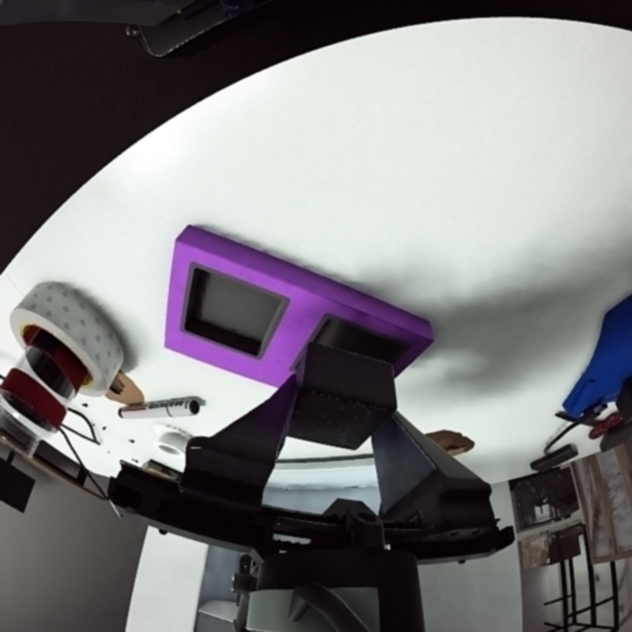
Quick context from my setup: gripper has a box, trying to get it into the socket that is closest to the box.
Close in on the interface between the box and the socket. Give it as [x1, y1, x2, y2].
[220, 260, 430, 470]
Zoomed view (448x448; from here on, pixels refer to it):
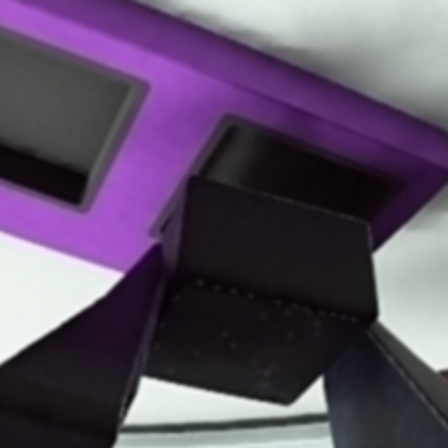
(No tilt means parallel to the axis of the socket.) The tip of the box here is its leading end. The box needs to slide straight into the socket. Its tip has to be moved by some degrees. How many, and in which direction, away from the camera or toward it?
3 degrees, toward the camera.
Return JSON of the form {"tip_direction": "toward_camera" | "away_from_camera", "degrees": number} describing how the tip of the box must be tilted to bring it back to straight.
{"tip_direction": "toward_camera", "degrees": 3}
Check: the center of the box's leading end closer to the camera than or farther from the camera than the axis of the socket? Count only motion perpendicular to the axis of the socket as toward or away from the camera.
closer
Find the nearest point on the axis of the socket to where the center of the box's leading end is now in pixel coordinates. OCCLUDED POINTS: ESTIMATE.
(270, 259)
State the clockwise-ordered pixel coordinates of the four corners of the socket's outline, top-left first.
(231, 122), (396, 185), (302, 278), (157, 233)
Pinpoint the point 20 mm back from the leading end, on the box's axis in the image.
(245, 316)
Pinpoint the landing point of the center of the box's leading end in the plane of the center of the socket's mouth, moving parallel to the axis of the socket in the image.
(250, 206)
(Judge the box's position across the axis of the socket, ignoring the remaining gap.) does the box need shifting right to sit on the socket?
yes
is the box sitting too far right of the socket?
no
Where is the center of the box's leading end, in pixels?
(248, 255)
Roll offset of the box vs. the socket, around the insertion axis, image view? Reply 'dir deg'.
ccw 6
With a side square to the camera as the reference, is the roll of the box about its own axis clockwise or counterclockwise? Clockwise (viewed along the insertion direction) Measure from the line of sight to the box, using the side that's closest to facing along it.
clockwise
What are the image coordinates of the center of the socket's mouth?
(271, 211)
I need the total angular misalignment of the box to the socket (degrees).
3
